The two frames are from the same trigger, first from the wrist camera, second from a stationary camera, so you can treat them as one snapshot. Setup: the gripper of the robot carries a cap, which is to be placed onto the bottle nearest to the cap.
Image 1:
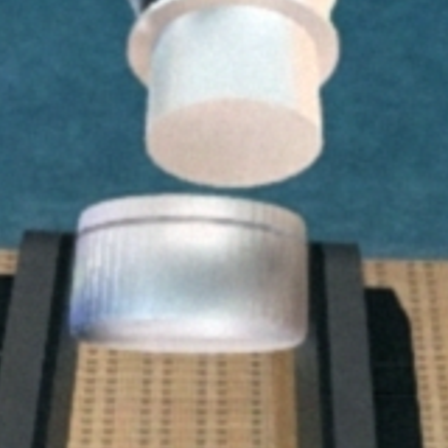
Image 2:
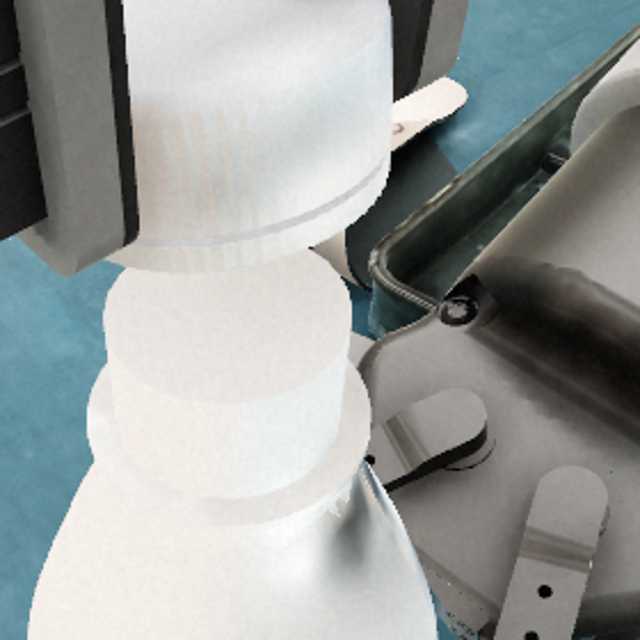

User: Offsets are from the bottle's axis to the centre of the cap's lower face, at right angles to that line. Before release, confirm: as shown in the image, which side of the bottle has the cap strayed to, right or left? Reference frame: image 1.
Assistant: Left
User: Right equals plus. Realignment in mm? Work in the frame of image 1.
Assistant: 5.8 mm
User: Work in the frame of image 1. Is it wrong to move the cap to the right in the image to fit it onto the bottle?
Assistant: No
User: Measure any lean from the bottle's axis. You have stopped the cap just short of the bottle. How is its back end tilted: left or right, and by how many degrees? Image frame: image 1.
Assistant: Left, 2°
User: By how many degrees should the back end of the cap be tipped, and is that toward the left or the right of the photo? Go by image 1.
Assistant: 2°, toward the right.
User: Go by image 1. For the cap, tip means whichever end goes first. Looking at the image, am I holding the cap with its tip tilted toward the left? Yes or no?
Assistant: No
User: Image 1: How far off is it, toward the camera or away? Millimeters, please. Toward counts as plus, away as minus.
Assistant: -6.7 mm
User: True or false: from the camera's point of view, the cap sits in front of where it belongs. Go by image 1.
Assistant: False
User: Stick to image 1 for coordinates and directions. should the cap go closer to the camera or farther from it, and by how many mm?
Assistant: closer to the camera, 6.7 mm
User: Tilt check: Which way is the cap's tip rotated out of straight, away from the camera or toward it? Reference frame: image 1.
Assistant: The tip is rotated 13° toward the camera.
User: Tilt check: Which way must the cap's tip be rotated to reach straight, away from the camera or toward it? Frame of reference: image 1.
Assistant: The tip must be rotated 13° away from the camera.
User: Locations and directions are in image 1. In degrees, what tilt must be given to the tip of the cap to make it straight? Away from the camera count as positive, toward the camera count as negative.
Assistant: +13°
